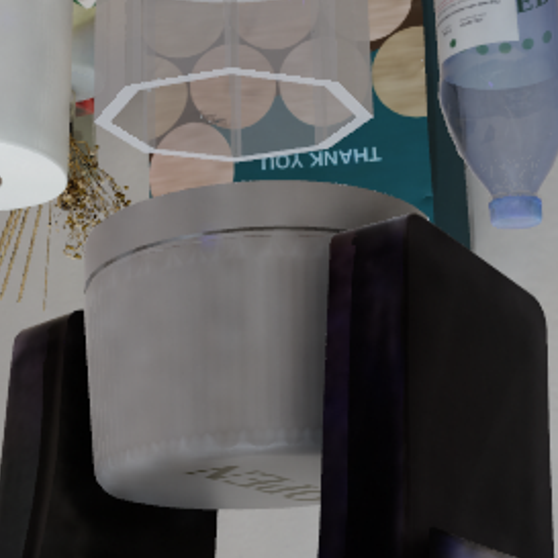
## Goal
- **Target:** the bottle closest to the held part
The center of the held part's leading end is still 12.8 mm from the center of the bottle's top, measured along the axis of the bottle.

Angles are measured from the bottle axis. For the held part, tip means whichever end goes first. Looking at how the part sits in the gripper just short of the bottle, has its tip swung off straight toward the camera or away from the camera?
Its tip has swung 4.7° away from the camera.
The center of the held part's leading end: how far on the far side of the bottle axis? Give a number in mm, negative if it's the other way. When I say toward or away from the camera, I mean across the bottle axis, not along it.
-2.3
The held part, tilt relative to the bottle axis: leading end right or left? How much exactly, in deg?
left, 1.2°
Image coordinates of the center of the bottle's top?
(234, 119)
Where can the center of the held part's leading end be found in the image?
(259, 245)
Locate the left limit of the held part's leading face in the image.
(83, 252)
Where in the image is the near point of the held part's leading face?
(259, 180)
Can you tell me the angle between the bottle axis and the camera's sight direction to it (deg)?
70.3°
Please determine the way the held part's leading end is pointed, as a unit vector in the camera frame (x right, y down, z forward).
[-0.05, -0.94, 0.34]
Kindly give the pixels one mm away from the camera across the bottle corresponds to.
3.6
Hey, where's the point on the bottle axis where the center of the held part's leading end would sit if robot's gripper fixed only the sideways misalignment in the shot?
(236, 252)
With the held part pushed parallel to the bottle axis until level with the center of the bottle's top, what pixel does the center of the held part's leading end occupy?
(256, 110)
